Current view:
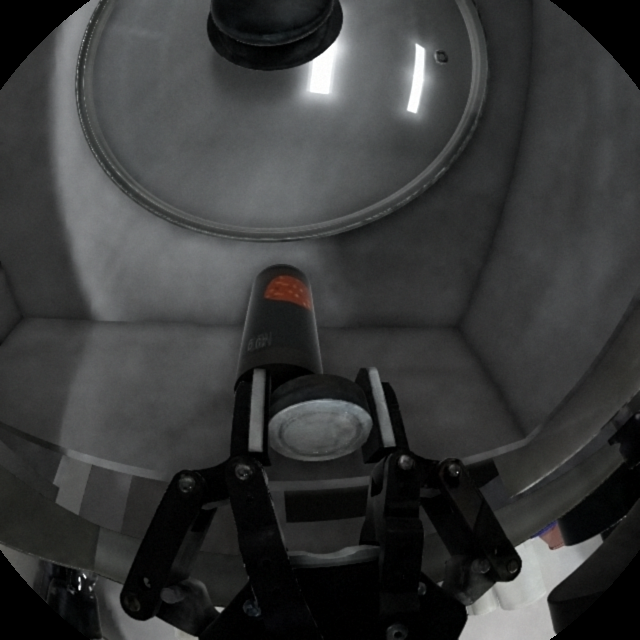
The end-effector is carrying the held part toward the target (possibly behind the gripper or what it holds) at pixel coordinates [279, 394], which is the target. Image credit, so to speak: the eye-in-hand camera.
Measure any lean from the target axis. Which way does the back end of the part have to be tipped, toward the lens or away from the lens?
Away from the lens
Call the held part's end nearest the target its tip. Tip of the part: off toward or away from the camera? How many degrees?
Away, 5.2°
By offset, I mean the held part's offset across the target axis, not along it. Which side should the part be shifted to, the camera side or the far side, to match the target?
The far side, 3.3 mm.
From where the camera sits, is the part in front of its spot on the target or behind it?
in front
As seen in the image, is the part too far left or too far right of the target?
Too far right
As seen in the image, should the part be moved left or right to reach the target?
Left
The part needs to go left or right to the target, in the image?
Left
